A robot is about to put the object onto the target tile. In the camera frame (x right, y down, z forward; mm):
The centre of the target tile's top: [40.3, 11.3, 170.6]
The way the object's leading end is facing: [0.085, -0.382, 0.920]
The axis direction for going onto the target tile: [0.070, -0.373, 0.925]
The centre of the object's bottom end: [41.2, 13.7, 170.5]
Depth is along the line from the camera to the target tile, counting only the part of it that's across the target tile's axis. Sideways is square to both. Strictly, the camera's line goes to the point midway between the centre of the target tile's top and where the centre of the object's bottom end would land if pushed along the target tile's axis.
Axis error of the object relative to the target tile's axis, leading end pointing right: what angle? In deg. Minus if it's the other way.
1
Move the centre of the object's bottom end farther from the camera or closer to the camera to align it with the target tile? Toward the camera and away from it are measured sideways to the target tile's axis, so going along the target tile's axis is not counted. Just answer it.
Closer
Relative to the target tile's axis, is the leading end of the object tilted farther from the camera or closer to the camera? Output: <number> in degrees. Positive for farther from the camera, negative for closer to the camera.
0
